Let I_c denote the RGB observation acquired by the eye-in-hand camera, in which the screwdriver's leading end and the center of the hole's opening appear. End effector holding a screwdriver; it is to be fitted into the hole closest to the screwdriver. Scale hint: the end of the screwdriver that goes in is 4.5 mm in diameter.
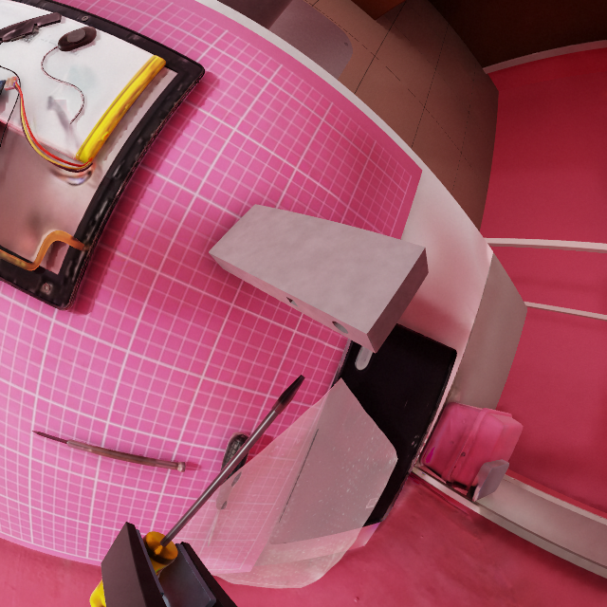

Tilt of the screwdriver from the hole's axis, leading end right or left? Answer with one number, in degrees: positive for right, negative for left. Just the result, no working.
-1
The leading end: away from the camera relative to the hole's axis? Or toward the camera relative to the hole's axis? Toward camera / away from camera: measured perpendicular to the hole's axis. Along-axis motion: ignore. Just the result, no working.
away
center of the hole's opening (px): x=340, y=327
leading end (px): x=303, y=376
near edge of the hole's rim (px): x=341, y=325
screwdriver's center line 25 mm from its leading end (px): x=262, y=428
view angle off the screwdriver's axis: 88°
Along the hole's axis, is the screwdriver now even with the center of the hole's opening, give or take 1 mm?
no
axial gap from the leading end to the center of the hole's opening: 23 mm
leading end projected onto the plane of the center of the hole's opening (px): x=339, y=329
